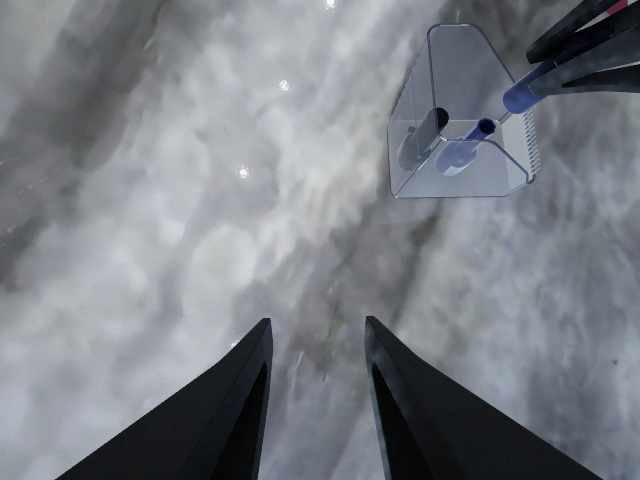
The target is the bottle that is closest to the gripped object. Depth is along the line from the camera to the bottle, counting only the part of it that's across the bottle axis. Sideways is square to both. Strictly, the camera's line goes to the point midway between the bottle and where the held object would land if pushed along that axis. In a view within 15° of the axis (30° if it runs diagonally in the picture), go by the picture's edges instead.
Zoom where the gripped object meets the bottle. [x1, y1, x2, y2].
[450, 80, 550, 180]
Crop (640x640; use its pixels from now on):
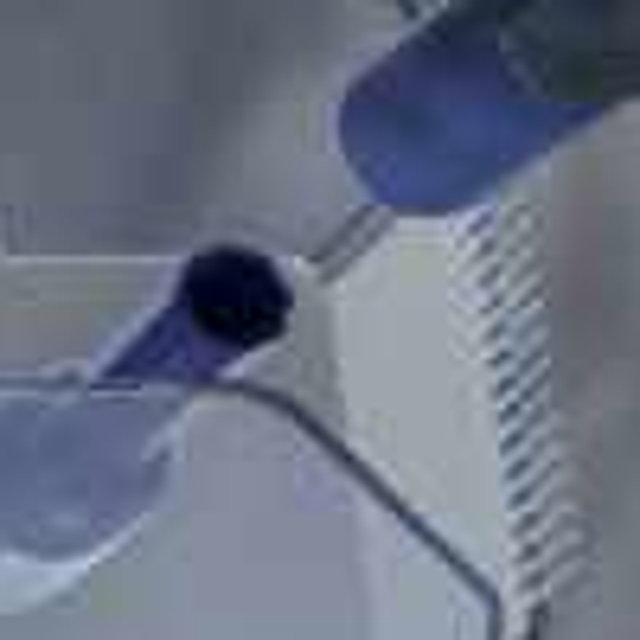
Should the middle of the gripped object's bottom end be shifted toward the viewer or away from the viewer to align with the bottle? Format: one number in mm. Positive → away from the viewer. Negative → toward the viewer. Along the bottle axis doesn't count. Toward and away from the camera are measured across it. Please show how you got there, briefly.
Leading end at (421,132), bottle at (234,298)
Gap along the axis ≈ 35.0 mm
Pushed straight on, it lands at (247,298)
Its miss has a component of 9.2 px away from the viewer
Scale that way ≈ 6.96 px/mm
Offset = 9.2 / 6.96 = 1.3 mm
So: -1.3
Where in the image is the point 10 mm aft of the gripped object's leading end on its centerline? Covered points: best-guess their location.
(490,81)
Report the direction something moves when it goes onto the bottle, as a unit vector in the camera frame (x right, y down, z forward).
[-0.02, 0.17, 0.99]
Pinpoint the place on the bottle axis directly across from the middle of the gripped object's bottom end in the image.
(405,132)
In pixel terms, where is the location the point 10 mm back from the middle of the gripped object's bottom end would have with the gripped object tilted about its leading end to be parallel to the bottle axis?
(481,75)
